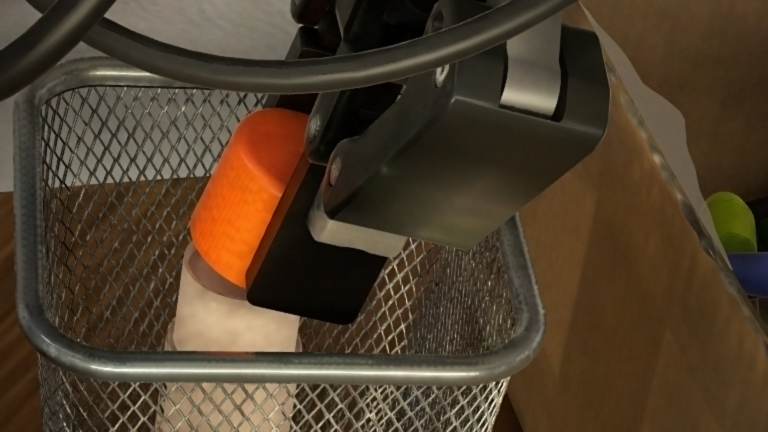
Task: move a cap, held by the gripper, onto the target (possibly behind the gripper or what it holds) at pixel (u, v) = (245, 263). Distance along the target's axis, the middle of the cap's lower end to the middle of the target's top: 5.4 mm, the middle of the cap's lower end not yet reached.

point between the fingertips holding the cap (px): (291, 244)
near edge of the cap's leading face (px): (250, 291)
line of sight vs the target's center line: 54°
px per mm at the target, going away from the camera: 3.0
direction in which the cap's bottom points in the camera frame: [-0.39, 0.71, 0.59]
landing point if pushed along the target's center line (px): (254, 268)
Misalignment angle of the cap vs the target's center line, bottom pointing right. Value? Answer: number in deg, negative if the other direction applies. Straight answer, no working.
-15
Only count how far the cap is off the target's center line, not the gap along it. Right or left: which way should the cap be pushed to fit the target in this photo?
It should be pushed to the left.
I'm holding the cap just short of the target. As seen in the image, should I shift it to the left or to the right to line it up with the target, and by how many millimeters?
To the left, 2 mm
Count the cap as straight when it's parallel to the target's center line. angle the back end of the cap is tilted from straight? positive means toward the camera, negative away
+4°
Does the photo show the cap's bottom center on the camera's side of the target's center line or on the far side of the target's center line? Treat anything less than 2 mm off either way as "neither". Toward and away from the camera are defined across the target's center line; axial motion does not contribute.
neither
